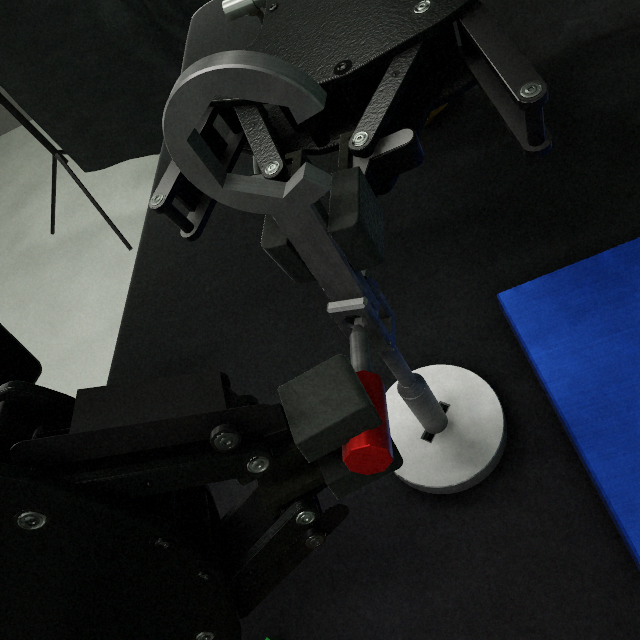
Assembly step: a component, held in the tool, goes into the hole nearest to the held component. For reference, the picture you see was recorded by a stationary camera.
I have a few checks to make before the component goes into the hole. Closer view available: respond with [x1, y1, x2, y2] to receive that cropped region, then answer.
[290, 290, 410, 410]
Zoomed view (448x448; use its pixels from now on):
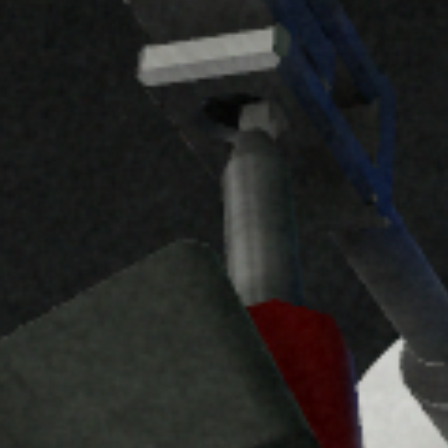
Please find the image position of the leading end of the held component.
(253, 139)
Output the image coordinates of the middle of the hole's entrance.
(240, 117)
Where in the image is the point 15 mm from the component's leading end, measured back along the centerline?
(264, 282)
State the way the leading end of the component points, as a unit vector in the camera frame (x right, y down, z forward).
[0.01, -0.64, 0.77]
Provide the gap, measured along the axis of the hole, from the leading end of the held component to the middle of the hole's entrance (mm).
2.4
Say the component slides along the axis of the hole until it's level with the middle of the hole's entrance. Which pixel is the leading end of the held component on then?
(256, 112)
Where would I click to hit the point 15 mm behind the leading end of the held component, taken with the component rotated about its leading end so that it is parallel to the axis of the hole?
(236, 323)
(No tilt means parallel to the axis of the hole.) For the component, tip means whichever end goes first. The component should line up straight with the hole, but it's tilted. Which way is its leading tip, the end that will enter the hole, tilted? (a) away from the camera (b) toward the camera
a
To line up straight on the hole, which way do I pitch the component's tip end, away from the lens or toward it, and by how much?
Toward the lens, 20°
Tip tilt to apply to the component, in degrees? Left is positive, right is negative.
-6°
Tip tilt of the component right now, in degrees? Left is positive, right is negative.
+6°
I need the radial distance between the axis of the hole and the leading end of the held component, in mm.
1.5
